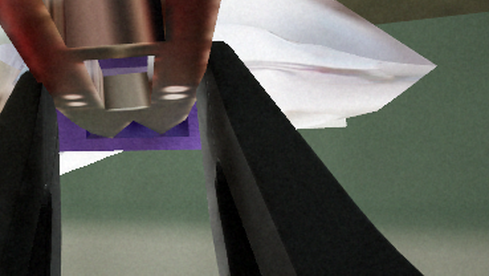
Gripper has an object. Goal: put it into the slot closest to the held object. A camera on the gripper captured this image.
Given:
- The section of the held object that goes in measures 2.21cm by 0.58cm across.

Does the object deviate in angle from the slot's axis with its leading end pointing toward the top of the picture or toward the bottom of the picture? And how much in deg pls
22° down

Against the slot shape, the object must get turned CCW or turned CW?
CW

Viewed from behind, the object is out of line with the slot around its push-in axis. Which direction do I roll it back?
Clockwise

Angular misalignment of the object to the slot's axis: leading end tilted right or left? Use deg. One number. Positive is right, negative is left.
-3

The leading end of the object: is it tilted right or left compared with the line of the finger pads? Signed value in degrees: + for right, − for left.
+2

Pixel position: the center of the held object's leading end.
[134, 123]

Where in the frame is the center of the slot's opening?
[135, 121]

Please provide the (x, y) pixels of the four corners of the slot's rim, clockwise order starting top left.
[84, 107], [187, 103], [189, 136], [86, 139]

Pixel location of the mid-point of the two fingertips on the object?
[124, 81]

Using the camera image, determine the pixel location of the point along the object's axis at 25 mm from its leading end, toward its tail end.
[130, 100]

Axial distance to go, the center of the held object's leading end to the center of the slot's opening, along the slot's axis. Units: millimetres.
Hard to tell when looking along the axis: roughly 1 to 15 mm. A side view would settle it.

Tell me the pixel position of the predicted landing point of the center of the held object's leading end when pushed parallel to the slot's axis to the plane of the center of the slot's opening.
[136, 120]
